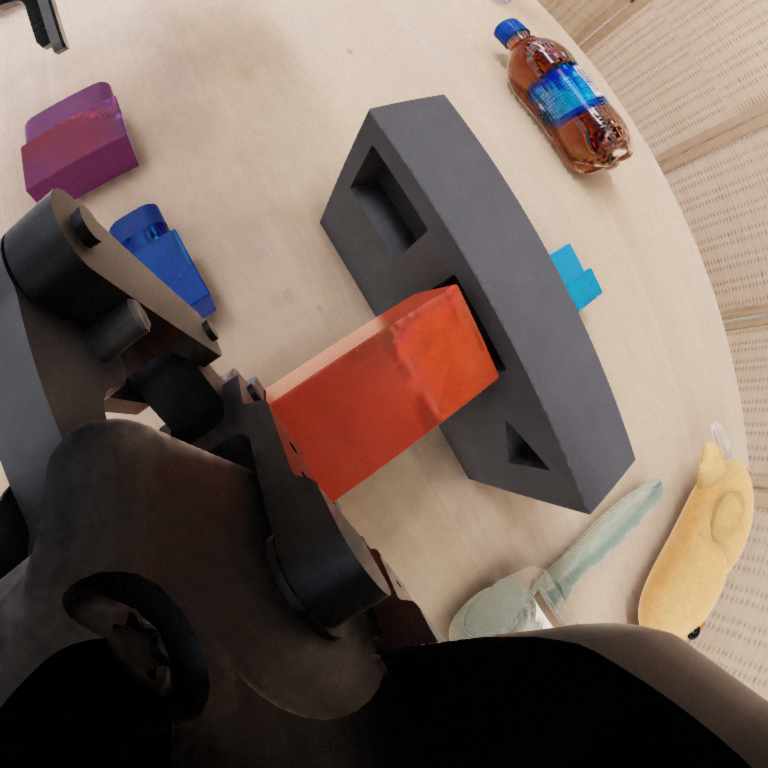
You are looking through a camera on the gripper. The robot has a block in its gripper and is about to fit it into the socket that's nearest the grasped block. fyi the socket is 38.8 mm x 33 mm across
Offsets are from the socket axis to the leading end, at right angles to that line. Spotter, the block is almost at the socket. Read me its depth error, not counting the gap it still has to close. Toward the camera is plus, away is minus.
+2.6 mm
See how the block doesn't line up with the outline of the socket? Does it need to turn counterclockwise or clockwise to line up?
counterclockwise
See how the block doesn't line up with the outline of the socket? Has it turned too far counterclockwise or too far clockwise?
clockwise
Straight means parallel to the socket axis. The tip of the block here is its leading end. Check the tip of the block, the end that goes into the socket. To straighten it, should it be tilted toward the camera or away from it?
Away from it
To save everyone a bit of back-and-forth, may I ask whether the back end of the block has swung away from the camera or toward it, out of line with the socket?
Away
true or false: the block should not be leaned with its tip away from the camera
false
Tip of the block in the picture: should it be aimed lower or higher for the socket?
lower
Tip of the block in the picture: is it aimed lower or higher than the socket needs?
higher
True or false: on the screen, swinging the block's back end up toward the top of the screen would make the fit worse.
False
